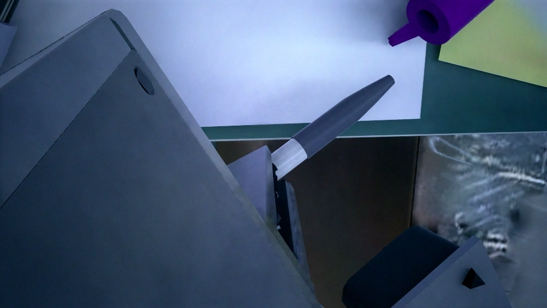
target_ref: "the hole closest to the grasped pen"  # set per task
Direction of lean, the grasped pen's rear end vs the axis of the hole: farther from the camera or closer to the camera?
Farther
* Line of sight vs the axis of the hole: 55°
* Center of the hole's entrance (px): (427, 21)
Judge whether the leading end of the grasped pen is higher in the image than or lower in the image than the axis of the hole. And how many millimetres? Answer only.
Lower, 8.5 mm
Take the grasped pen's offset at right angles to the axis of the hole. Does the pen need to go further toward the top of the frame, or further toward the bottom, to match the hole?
Further toward the top
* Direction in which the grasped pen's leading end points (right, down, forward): [0.79, -0.59, 0.19]
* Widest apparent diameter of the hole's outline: 28 px
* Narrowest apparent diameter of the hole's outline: 17 px
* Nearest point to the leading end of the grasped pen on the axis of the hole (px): (378, 63)
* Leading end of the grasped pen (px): (391, 79)
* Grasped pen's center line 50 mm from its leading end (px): (297, 149)
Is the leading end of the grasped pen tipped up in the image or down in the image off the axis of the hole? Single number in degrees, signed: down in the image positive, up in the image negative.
+3
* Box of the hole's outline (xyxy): [416, 9, 438, 33]
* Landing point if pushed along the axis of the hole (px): (440, 37)
